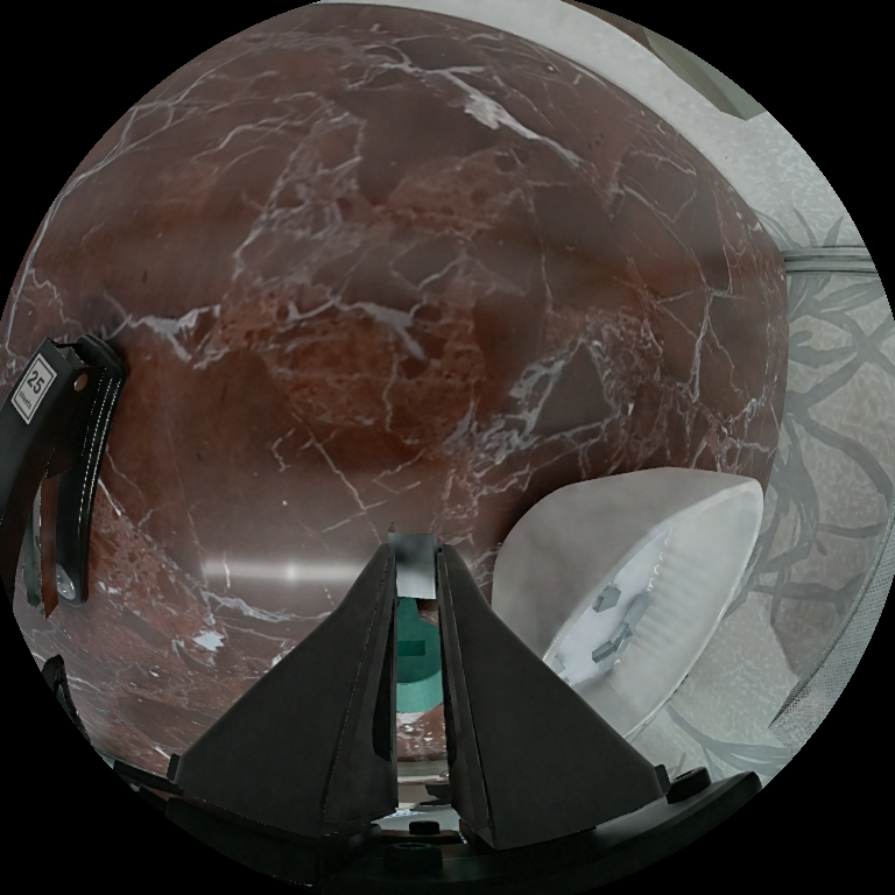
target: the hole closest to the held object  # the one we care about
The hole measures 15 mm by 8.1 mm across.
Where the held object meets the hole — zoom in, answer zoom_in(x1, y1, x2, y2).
zoom_in(300, 510, 530, 740)
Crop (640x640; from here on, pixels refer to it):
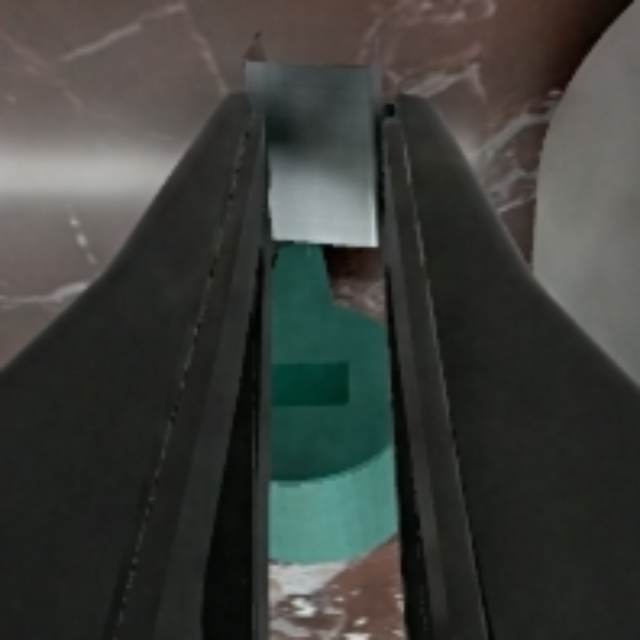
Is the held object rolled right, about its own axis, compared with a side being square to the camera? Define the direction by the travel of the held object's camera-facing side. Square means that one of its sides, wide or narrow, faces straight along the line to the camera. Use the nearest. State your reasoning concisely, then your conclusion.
Across its leading end, its midline runs from (271,220) to (384,229)
Square to the camera, that would run from (269,229) to (384,220)
So it's rolled about 14° left
=> No
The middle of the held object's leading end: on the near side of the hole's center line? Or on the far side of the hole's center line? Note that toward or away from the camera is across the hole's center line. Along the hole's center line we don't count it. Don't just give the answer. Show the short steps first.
Leading end at (327,225), hole at (294,384)
Gap along the axis ≈ 34.1 mm
Pushed straight in, it lands at (348,407)
Its miss has a component of 29.5 px to the near side
Scale that way ≈ 5.42 px/mm
Offset = 29.5 / 5.42 = 5.4 mm
=> Near side
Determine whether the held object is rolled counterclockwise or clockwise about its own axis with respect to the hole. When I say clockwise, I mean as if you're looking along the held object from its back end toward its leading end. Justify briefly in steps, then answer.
Across its leading end, its midline runs from (271,220) to (384,229)
Matched to the hole, that would run from (269,226) to (384,222)
So it's rolled about 10° clockwise
=> Clockwise
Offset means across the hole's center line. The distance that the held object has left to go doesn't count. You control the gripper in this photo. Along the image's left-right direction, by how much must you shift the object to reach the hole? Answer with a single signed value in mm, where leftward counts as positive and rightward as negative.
+6.9 mm
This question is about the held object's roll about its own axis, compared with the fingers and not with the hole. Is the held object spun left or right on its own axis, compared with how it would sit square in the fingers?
Left
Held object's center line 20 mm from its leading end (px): (314,76)
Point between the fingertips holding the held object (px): (320,137)
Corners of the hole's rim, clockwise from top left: (242,364), (347,361), (349,404), (238,406)
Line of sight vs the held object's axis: 49 degrees
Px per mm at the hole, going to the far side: 5.3
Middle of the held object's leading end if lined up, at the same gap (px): (263,202)
